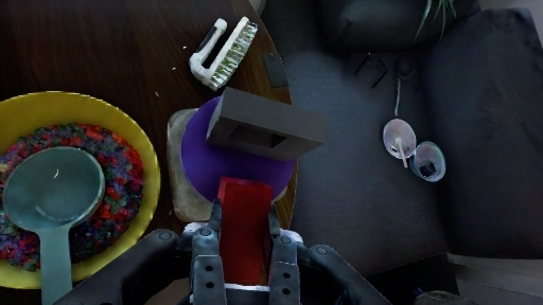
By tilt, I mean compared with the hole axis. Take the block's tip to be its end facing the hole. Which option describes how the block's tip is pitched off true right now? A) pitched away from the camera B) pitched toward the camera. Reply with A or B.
B
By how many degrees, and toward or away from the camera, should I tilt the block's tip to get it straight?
16.2 degrees, away from the camera.
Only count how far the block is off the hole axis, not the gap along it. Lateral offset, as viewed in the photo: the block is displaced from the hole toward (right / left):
Left
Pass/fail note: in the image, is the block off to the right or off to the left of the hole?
Off to the left
